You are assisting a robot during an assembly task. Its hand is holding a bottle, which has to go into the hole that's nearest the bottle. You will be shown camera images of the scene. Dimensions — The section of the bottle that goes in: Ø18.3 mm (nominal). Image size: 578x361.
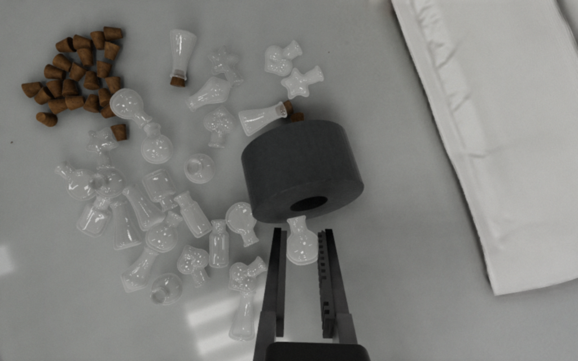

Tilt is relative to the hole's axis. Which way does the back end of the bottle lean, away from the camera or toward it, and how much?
Away from the camera, 15 degrees.
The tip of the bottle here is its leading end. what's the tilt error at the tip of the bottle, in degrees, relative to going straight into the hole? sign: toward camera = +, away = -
+15°
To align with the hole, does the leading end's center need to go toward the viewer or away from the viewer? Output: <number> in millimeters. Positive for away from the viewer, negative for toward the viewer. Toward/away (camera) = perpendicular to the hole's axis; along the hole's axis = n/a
-1.8
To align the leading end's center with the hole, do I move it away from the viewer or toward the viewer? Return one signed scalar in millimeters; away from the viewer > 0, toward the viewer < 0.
-1.8
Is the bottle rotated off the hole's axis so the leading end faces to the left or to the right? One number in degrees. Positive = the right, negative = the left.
1
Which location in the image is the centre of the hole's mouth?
(308, 204)
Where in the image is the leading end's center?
(295, 217)
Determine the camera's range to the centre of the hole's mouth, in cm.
18.3 cm
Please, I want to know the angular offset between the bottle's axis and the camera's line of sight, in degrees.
89°
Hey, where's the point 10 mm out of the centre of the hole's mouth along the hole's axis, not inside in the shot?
(313, 222)
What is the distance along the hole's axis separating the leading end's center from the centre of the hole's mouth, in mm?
4.4 mm
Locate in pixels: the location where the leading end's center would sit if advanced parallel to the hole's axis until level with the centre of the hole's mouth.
(293, 209)
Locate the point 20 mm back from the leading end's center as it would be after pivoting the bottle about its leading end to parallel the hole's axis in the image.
(305, 255)
